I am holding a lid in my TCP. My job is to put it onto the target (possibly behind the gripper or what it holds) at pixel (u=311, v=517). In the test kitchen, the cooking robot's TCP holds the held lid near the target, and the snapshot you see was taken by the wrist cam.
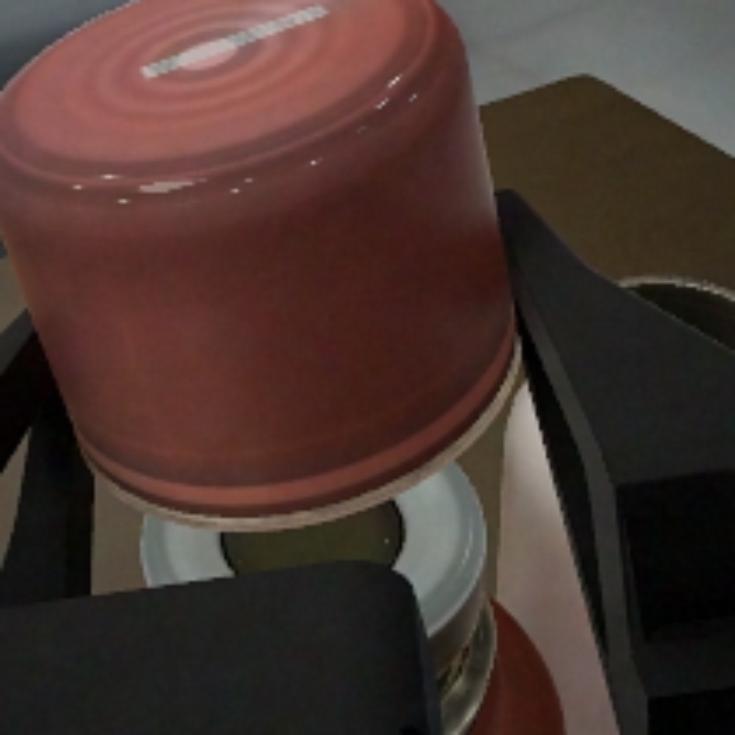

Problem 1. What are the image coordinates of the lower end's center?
[293, 363]
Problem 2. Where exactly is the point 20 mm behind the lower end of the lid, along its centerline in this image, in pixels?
[261, 248]
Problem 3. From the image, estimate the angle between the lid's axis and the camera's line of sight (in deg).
52
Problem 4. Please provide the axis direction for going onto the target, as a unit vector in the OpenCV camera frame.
[0.06, 0.84, 0.54]
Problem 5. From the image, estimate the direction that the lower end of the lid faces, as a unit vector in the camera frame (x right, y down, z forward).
[0.22, 0.83, 0.52]
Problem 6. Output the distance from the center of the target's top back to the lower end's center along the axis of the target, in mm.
24.9
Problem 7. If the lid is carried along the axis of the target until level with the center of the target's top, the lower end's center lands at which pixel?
[301, 490]
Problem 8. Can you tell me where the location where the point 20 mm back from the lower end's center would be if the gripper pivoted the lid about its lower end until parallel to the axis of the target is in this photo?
[285, 246]
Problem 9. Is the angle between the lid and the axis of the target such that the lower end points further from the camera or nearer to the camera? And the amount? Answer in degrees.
1 degree nearer
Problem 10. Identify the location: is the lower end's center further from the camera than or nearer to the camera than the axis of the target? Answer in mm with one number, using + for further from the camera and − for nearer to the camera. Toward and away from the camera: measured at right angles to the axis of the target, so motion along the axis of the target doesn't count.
5.7
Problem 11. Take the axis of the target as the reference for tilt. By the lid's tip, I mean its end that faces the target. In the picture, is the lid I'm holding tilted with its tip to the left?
No
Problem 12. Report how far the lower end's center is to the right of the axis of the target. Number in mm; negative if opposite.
-1.4
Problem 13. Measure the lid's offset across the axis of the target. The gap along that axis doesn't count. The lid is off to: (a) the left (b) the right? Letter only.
a
